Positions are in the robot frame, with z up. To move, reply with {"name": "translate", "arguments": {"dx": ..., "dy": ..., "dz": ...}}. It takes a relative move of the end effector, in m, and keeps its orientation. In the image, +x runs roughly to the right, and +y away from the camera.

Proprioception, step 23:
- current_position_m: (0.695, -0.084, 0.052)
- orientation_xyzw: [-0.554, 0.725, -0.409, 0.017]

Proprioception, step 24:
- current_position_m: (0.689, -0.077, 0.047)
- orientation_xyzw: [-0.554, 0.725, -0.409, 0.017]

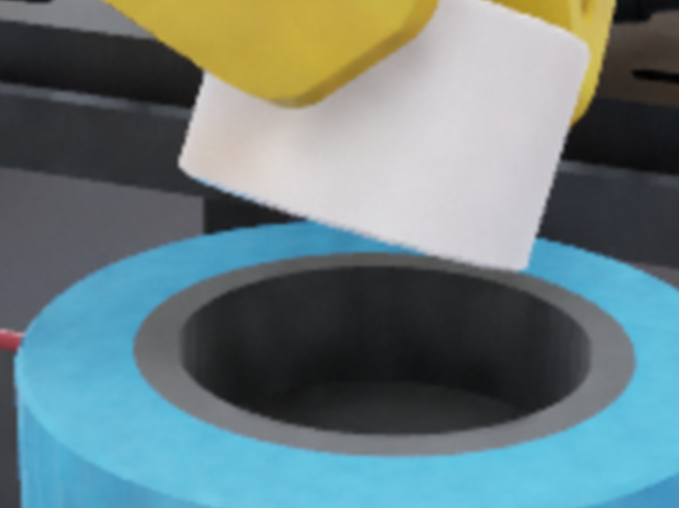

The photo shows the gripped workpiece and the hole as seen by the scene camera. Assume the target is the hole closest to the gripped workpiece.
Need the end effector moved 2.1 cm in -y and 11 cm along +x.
{"name": "translate", "arguments": {"dx": 0.110, "dy": -0.021, "dz": 0.000}}
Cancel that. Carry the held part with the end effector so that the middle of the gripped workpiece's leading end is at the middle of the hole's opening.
{"name": "translate", "arguments": {"dx": 0.003, "dy": 0.001, "dz": -0.011}}
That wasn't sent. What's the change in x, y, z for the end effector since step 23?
(-0.006, 0.007, -0.005)
